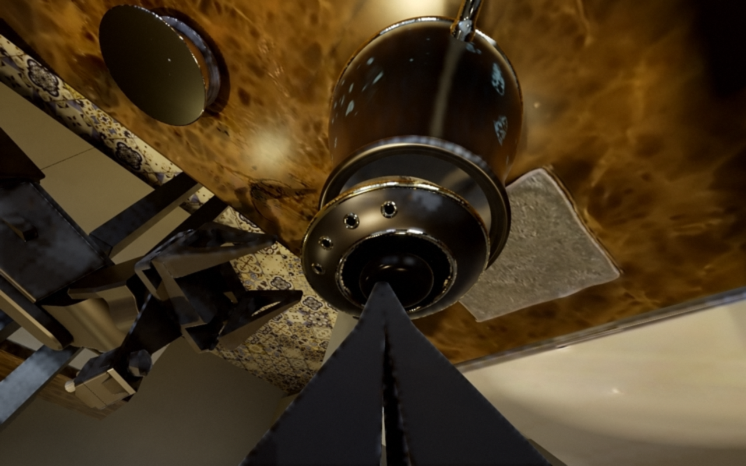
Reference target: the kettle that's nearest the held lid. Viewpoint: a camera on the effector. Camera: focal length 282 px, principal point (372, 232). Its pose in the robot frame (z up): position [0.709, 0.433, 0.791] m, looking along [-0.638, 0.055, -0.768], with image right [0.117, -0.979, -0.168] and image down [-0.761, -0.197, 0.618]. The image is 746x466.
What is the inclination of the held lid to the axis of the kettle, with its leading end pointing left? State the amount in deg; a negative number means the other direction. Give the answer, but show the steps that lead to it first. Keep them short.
Leading end at (392, 243)
20 mm back along its center line: (395, 274)
If it were straight, that would be at (386, 274)
The difference has a component of 8.7 px right
At about 2.44 px/mm, that's 8.7 / 2.44 = 3.6 mm
Its rear end leans asin(3.6 / 20) = 10° that way, so its leading end points left
Answer: 10
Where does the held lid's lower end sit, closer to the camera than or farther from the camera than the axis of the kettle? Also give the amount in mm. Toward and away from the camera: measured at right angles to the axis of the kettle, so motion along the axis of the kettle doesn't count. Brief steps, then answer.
Leading end at (392, 243), kettle at (408, 233)
Gap along the axis ≈ 7.7 mm
Pushed straight in, it lands at (394, 232)
Its miss has a component of 1.9 px farther from the camera
Scale that way ≈ 1.61 px/mm
Offset = 1.9 / 1.61 = 1.2 mm
Answer: Farther, 1.2 mm
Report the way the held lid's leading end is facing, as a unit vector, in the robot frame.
[-0.04, 0.18, -0.98]
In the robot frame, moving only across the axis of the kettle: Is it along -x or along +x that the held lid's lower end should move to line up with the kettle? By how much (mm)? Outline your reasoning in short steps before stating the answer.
Move right ≈ 6.9 mm, along [0.07, -1.00, 0.00]
Move farther from the camera ≈ -1.2 mm, along [-1.00, -0.07, 0.00]
x: 6.9 × 0.07 + -1.2 × -1.0 = 1.7 mm
Answer: +x, 1.7 mm
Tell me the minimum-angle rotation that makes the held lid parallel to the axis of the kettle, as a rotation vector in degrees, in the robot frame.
[-10, -2, 0]
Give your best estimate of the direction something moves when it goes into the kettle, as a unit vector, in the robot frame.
[0.00, 0.00, -1.00]
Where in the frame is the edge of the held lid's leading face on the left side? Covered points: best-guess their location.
(316, 240)
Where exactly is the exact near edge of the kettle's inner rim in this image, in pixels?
(422, 148)
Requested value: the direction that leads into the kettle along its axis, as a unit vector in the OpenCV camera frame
[0.17, -0.62, 0.77]
